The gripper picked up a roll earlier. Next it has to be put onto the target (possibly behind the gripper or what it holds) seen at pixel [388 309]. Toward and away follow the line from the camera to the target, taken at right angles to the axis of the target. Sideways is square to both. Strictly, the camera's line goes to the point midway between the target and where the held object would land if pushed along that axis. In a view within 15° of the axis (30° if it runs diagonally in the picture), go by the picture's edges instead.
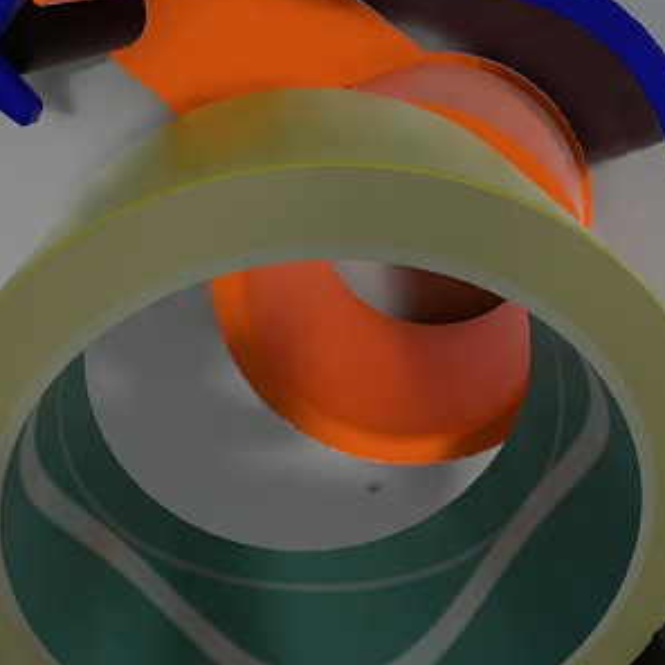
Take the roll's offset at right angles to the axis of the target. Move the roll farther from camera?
No
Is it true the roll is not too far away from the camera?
No
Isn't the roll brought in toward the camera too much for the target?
No
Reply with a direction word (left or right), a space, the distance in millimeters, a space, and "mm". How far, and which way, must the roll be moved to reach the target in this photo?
right 6.6 mm
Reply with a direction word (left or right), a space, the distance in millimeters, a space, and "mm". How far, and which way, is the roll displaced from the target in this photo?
left 6.6 mm
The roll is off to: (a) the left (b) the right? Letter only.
a
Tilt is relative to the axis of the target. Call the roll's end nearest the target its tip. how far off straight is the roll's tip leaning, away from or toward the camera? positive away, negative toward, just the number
+8.5°
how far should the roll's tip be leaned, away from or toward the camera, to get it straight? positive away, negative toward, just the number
-8.5°
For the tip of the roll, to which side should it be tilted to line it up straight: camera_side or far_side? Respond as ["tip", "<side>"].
["tip", "camera_side"]
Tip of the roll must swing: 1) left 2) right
2
